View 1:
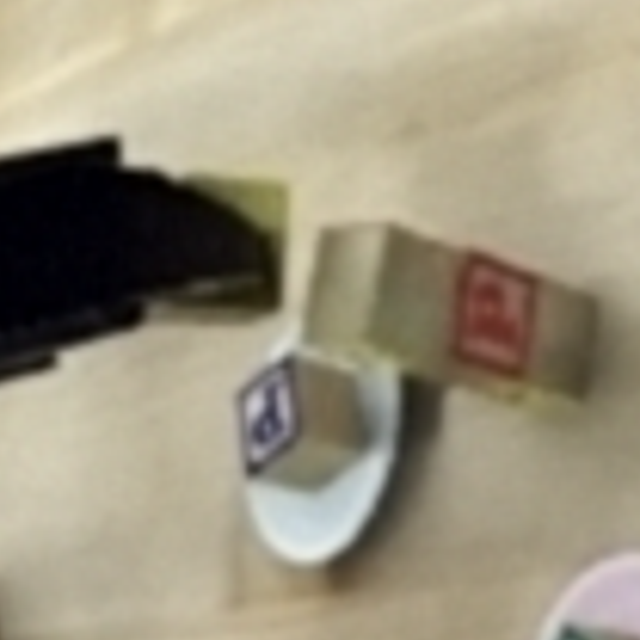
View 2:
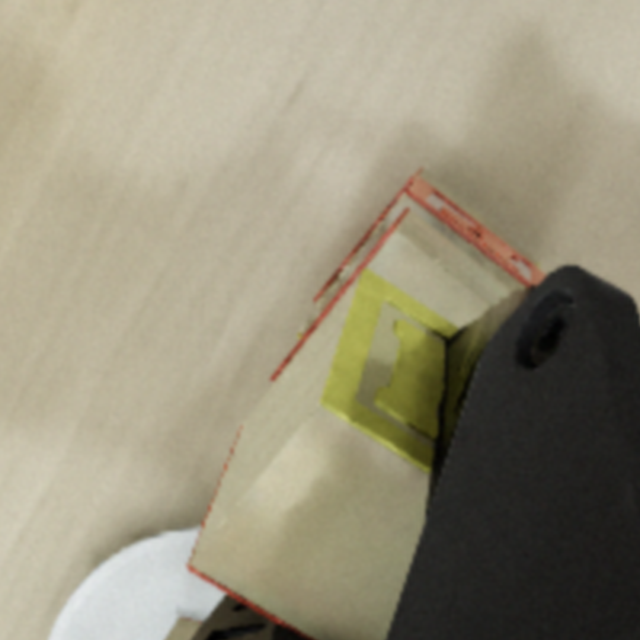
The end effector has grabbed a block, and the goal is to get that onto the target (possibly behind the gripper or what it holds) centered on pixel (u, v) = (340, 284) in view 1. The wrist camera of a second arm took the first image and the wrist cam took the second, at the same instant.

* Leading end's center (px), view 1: [268, 256]
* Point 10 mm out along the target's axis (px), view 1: [312, 273]
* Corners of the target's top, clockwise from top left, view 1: [318, 227], [387, 219], [364, 344], [296, 347]
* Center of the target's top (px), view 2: [411, 370]
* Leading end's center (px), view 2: [395, 409]
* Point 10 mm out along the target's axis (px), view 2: [406, 384]
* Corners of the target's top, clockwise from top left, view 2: [392, 223], [559, 359], [429, 510], [266, 380]
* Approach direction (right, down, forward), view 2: [0.11, -0.23, 0.97]
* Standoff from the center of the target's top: 25 mm
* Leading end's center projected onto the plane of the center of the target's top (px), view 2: [409, 370]
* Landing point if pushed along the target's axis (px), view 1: [340, 283]
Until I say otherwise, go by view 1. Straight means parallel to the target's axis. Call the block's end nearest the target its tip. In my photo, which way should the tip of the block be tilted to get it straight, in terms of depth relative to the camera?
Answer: Away from the camera
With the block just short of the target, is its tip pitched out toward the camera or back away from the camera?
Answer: Out toward the camera
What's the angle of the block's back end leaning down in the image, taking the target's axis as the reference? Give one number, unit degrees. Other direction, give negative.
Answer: +14
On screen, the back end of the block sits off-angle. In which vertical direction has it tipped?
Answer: Down
